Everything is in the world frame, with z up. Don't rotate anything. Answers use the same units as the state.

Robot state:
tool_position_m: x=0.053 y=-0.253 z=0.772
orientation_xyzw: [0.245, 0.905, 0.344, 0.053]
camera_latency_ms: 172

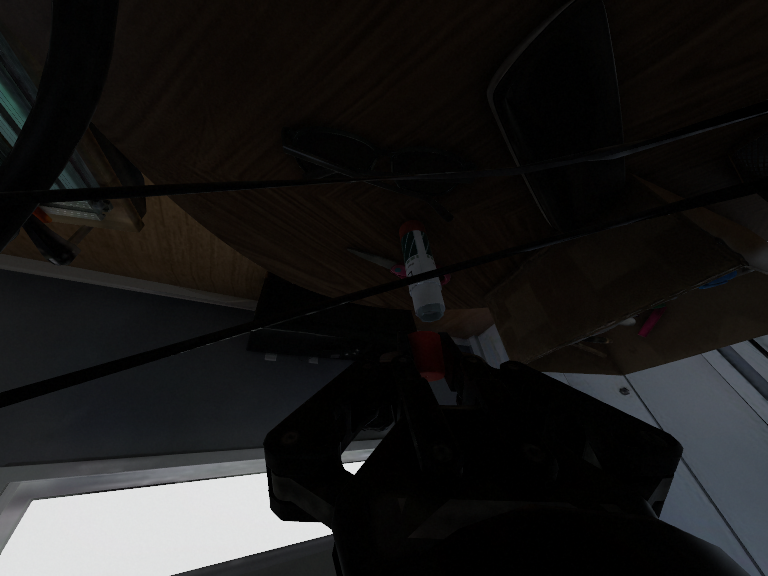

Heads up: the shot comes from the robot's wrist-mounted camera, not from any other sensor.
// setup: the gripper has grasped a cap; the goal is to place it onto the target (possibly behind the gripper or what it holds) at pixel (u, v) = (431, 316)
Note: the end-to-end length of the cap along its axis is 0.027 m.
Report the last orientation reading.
[0.245, 0.905, 0.344, 0.053]
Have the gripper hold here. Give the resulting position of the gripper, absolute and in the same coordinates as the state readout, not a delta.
x=0.053 y=-0.253 z=0.772
